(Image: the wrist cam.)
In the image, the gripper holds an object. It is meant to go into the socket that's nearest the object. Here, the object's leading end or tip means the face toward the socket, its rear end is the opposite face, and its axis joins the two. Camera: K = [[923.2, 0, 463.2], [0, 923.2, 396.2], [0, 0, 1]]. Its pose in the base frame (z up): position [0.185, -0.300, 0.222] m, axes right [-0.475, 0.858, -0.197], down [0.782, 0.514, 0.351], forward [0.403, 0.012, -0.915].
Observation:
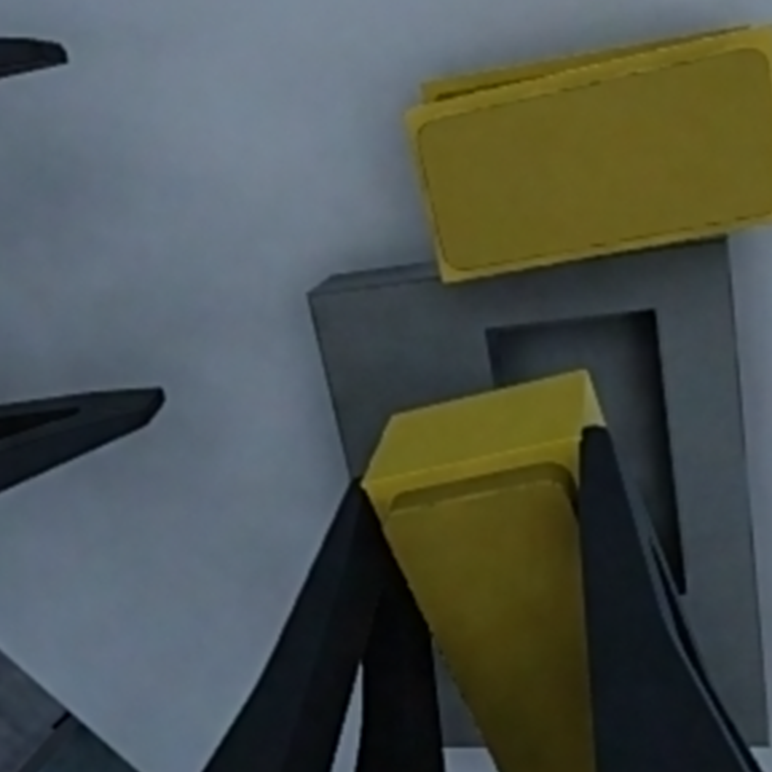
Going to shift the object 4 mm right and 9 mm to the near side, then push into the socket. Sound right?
Not yet. That move goes the wrong way. Tilt the object's rear end 3 deg left and 8 deg to the near side, pivoting on its leading end. Roll it 8 deg clockwise, as seen from its rear end. Shift the object 4 mm right and 9 mm to the far side. Then guide it straight in.
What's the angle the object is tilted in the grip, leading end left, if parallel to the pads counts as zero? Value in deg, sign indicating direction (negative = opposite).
0
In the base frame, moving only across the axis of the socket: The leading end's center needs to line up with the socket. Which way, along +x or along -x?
+x
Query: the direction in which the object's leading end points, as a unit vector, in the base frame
[-0.11, -0.10, -0.99]
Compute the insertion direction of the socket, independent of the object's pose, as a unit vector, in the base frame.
[0.00, 0.00, -1.00]
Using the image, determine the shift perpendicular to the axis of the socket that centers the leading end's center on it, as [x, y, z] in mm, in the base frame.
[6.5, 7.0, 0.0]
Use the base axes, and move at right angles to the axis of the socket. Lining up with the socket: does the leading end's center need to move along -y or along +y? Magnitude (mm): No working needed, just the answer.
7 mm +y
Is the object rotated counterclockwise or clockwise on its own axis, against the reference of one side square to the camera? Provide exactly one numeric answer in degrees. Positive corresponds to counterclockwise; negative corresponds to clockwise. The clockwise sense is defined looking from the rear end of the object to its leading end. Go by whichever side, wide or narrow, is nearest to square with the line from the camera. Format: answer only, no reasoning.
23
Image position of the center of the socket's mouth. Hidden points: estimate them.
(588, 465)
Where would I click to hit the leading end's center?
(548, 555)
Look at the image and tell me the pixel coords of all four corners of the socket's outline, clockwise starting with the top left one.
(483, 328), (655, 308), (687, 594), (531, 601)
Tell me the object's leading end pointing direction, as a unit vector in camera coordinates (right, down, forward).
[0.16, -0.49, 0.86]
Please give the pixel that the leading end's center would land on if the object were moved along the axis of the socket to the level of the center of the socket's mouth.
(577, 427)
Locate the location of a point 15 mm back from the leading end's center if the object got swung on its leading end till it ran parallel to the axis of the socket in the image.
(537, 605)
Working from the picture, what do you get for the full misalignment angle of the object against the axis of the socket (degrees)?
9
